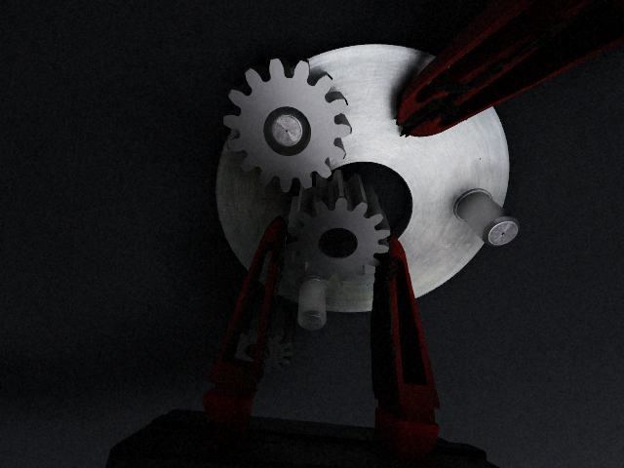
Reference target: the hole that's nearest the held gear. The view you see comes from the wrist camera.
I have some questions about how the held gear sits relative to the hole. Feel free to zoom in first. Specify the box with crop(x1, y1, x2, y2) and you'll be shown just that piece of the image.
crop(210, 60, 460, 310)
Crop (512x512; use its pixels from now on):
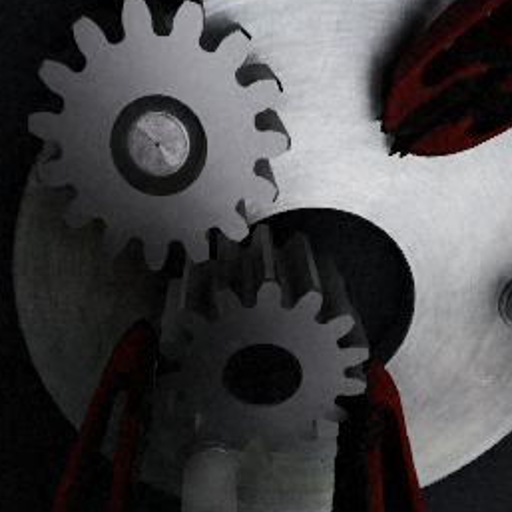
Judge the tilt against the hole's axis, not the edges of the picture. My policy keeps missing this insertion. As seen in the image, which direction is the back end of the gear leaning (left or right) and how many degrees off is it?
Left, 2 degrees
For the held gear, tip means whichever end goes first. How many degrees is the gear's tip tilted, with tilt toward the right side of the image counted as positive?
2°
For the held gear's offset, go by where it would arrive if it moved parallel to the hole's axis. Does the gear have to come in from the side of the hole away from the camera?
No
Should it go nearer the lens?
No
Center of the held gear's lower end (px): (256, 309)
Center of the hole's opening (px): (305, 314)
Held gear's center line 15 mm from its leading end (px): (259, 346)
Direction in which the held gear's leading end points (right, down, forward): [0.03, -0.58, 0.81]
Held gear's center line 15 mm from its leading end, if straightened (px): (261, 343)
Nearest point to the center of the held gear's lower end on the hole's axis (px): (306, 320)
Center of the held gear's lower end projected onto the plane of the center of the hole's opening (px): (255, 304)
